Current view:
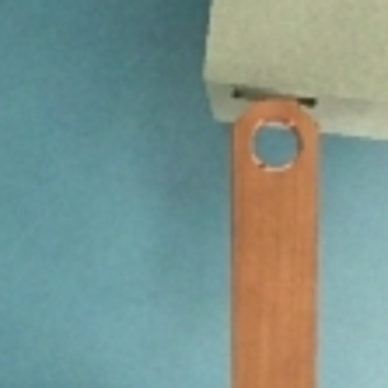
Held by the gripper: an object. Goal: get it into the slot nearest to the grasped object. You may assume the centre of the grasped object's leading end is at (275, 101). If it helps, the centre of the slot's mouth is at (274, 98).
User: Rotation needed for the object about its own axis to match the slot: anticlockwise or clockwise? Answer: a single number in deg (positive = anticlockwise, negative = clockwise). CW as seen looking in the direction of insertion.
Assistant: 1
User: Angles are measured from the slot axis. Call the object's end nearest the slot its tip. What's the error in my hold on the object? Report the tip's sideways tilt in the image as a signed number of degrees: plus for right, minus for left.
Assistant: -6°
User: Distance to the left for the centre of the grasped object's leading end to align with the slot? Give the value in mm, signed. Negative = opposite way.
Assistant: 0.3
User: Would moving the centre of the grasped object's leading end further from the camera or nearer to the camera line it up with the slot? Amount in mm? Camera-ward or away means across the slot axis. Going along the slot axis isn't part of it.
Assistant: Unclear from this view: somewhere between 0.0 mm and 11.0 mm further. A closer look or another angle would help.
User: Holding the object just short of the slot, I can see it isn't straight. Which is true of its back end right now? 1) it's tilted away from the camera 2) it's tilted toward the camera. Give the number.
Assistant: 1
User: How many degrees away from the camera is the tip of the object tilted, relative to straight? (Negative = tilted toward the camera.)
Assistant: -8°
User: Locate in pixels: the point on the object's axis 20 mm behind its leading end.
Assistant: (274, 224)
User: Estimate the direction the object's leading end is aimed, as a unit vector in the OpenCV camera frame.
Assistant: [0.01, -0.99, -0.12]
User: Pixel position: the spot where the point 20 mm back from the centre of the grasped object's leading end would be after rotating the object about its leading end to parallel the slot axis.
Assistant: (261, 223)
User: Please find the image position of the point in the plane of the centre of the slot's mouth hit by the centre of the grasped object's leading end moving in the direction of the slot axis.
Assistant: (277, 86)
